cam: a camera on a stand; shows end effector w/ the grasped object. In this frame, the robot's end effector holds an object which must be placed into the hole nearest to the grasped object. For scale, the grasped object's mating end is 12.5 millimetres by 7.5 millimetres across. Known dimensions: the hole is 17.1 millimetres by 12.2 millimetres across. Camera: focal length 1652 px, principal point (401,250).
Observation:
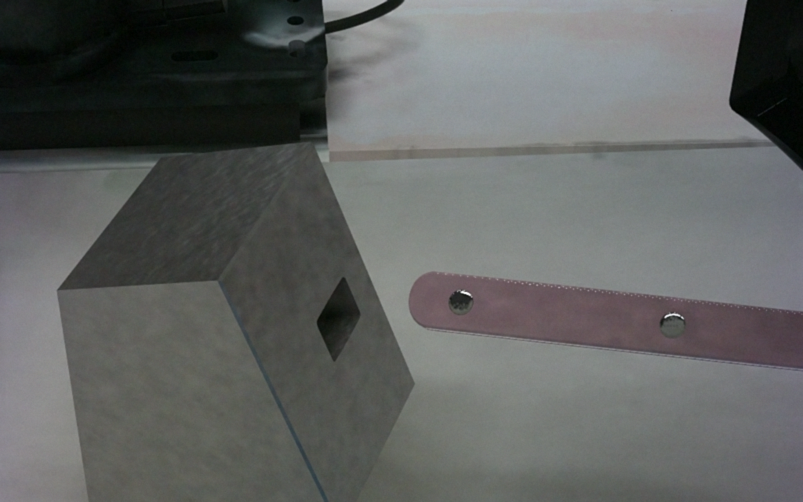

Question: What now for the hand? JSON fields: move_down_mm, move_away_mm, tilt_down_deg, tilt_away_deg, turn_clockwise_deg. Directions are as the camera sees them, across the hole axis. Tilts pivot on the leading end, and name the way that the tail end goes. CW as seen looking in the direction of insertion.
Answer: {"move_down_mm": 3.5, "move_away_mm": 0.2, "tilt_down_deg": -9, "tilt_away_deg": -12, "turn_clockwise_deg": 42}

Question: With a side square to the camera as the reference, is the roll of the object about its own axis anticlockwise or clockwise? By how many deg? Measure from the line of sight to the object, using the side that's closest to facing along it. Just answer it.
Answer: clockwise, 7°

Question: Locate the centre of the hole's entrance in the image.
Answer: (339,318)

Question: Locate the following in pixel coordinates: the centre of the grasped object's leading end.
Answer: (412,299)

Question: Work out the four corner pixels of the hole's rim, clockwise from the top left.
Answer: (343,274), (361,315), (334,364), (315,322)

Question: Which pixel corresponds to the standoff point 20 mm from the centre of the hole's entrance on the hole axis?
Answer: (418,315)

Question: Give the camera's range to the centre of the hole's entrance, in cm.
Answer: 37.3 cm

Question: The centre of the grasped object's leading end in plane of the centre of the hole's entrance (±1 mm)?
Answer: no

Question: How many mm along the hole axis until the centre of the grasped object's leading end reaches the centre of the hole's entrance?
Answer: 18.9 mm

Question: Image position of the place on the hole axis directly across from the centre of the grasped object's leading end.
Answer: (413,315)

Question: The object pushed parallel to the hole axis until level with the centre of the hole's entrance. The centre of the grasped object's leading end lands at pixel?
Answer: (337,303)

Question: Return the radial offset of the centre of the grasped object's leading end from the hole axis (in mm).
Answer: 3.5 mm
